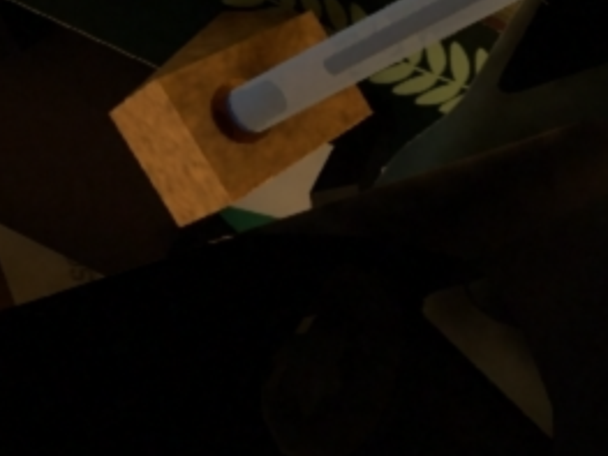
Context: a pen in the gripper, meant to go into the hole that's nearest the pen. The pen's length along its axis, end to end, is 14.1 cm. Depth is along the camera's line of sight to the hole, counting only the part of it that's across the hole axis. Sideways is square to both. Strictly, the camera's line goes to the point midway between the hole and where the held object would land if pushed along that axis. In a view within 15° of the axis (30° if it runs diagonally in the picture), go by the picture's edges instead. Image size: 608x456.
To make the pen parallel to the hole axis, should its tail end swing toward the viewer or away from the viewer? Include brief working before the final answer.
If it were straight, the pen would be seen about 25° from end-on
It's seen about 40° from end-on
Its tail end leans 40 - 25 = 15° away from the viewer, so its leading end points toward the viewer
=> Toward
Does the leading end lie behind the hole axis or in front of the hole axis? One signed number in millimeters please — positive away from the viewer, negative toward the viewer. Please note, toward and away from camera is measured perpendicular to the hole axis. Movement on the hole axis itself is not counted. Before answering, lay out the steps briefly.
Leading end at [240, 113], hole at [243, 111]
Gap along the axis ≈ 3.1 mm
Pushed straight in, it lands at [233, 117]
Its miss has a component of 12.0 px toward the viewer
Scale that way ≈ 5.58 px/mm
Offset = 12.0 / 5.58 = 2.2 mm
=> -2.2
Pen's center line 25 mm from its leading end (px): [335, 63]
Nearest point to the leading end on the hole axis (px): [250, 106]
